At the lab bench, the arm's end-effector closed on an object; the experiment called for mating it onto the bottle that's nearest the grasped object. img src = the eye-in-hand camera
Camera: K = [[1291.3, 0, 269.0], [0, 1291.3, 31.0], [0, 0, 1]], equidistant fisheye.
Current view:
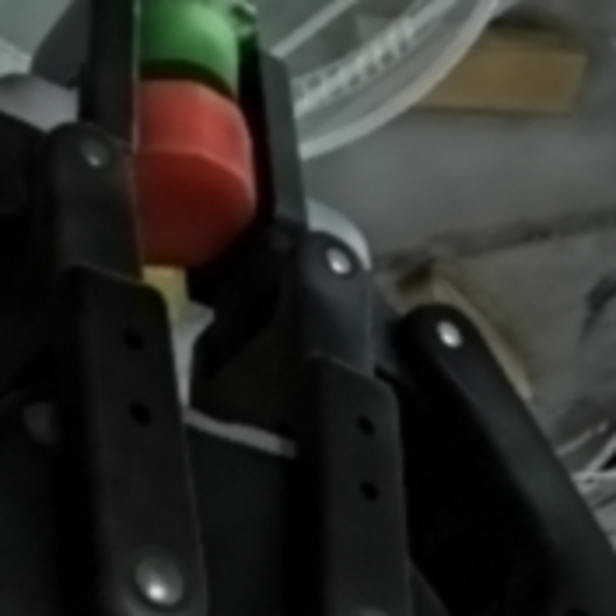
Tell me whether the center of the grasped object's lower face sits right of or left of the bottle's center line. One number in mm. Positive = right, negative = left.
-0.2
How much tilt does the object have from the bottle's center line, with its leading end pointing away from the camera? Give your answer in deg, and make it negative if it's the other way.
-0.4
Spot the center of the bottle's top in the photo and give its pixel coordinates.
(167, 113)
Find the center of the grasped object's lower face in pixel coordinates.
(166, 140)
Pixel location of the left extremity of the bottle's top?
(96, 113)
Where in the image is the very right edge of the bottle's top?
(238, 113)
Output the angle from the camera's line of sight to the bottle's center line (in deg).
41.1
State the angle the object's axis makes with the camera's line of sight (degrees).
42.7
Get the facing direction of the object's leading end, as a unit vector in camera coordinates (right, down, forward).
[-0.07, -0.61, 0.79]
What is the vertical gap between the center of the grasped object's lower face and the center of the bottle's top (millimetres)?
4.1
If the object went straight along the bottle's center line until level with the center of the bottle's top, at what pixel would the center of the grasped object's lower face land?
(166, 121)
